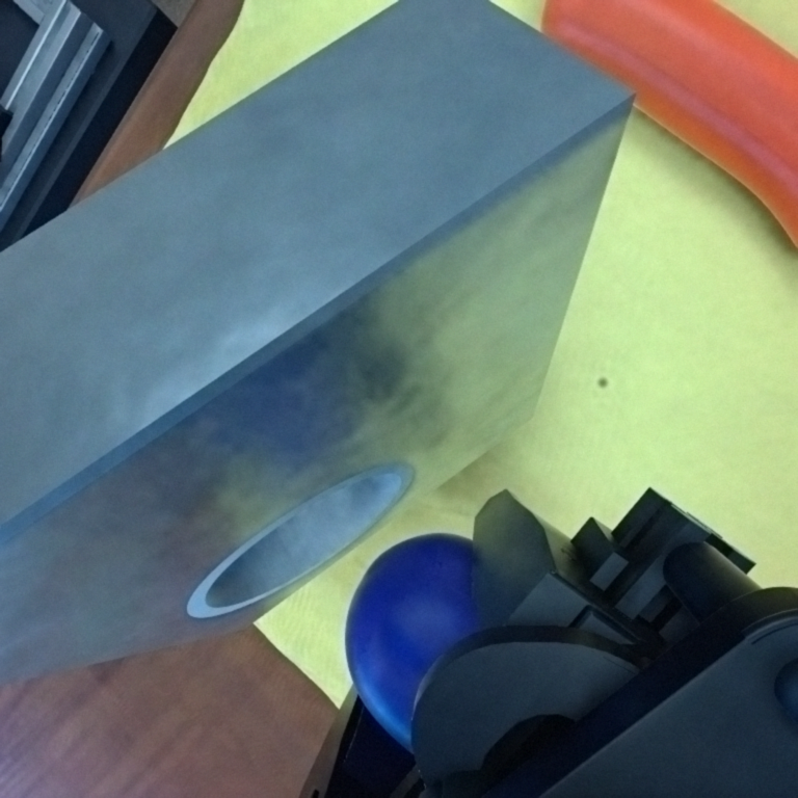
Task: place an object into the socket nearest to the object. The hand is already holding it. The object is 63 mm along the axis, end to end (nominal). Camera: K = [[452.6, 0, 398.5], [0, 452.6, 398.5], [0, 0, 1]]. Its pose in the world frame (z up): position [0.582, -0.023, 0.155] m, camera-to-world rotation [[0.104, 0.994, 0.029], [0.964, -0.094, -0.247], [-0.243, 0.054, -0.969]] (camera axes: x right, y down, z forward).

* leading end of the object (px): (367, 573)
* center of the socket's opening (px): (312, 541)
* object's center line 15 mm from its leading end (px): (424, 620)
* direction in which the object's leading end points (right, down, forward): [-0.77, -0.64, -0.04]
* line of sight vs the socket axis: 76°
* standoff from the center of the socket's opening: 9.2 mm
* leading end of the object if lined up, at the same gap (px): (337, 585)
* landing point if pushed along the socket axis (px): (343, 534)
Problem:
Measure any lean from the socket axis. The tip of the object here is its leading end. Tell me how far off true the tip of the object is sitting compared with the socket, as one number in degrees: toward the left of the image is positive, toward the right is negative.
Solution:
20°
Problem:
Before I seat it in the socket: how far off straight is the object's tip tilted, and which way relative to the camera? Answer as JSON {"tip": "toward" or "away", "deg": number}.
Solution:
{"tip": "toward", "deg": 20}
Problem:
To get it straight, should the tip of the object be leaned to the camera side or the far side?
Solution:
Lean it 20° to the far side.
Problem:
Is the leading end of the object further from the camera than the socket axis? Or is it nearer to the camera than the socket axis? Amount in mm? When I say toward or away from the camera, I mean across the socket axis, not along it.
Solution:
9.0 mm further
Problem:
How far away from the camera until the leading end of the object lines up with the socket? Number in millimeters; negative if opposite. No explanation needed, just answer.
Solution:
-9.0
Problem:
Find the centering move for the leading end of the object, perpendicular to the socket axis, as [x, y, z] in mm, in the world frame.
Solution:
[-2.3, -2.0, 10.2]
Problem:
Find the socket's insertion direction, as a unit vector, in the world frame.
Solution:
[-0.78, -0.56, -0.28]
